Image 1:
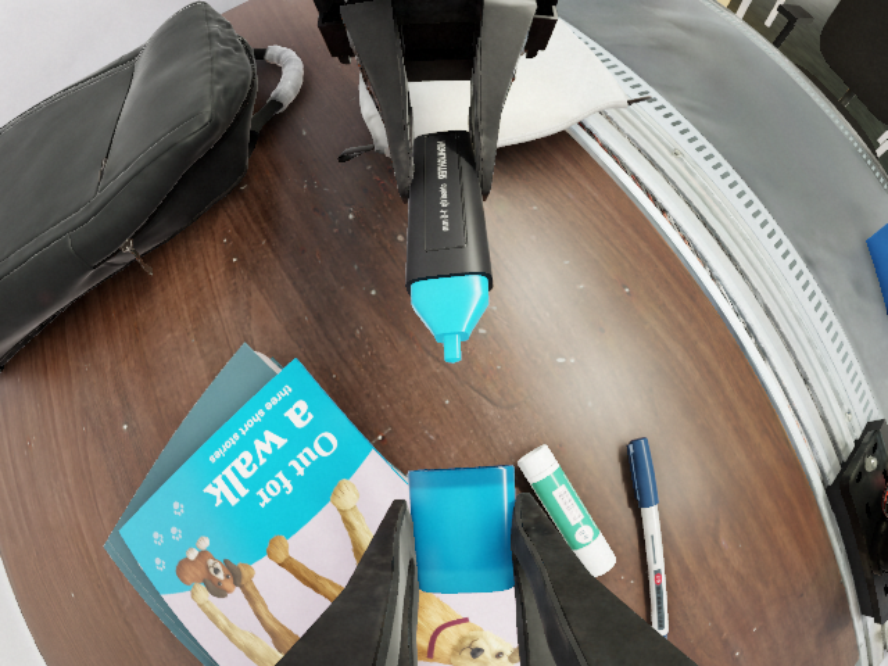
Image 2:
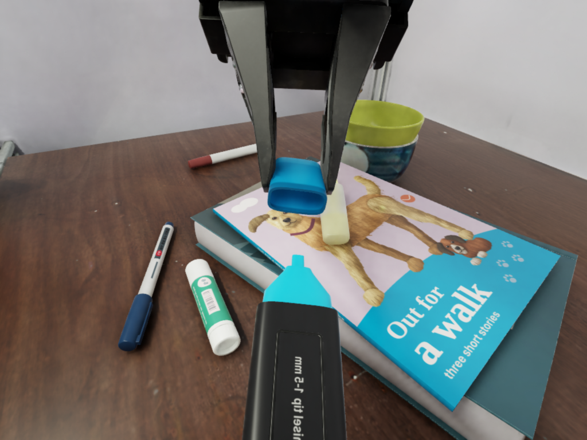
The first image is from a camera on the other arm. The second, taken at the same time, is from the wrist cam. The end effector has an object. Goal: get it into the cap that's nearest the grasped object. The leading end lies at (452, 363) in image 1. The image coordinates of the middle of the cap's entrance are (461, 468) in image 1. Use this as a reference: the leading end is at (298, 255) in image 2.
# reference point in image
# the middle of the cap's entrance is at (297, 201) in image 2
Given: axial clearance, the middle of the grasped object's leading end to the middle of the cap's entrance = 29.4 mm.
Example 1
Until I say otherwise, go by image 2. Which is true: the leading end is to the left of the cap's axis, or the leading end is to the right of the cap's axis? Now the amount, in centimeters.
0.0 cm
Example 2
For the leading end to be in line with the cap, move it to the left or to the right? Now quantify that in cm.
0.0 cm
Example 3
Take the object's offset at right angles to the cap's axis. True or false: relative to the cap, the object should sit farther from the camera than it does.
False
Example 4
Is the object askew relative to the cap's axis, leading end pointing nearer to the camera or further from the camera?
nearer
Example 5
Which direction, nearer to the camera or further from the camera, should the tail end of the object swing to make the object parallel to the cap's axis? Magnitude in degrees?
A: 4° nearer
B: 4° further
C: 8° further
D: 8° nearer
D
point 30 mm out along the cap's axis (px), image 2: (297, 244)
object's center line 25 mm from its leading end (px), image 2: (296, 313)
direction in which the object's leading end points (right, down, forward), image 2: [0.03, -0.70, 0.71]
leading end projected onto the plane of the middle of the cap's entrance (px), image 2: (297, 211)
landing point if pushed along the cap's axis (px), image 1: (458, 468)
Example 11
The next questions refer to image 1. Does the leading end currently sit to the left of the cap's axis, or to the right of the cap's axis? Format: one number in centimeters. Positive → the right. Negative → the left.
-0.1
